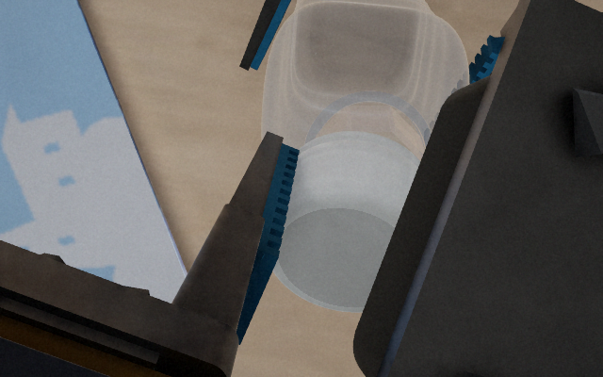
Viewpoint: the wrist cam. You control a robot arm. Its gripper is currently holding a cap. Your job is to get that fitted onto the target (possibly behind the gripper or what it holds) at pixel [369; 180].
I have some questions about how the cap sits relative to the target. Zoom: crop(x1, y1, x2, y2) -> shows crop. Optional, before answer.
crop(270, 30, 510, 270)
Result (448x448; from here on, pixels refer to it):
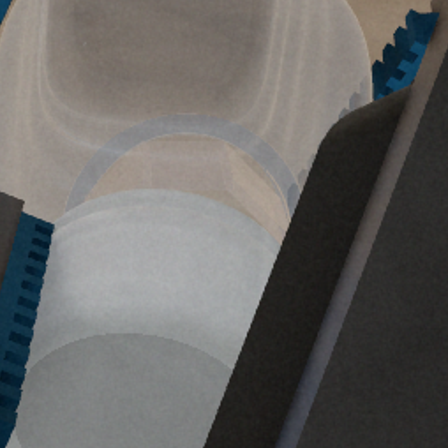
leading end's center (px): (163, 297)
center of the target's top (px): (186, 281)
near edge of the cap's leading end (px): (145, 180)
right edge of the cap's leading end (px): (305, 299)
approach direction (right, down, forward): [0.05, -0.36, 0.93]
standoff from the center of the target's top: 10 mm
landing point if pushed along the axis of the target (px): (161, 265)
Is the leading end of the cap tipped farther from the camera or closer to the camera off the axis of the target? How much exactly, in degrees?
17° closer
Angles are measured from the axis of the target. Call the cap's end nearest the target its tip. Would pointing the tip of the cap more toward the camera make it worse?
Yes
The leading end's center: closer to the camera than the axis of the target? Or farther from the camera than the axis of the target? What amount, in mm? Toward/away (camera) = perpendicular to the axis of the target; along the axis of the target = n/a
2 mm closer
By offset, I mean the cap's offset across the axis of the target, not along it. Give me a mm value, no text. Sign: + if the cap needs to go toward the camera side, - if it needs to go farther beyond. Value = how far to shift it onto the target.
-2
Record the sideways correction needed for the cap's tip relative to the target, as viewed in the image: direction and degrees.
Left, 9°
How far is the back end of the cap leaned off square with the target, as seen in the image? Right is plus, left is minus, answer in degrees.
-9°
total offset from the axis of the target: 4 mm
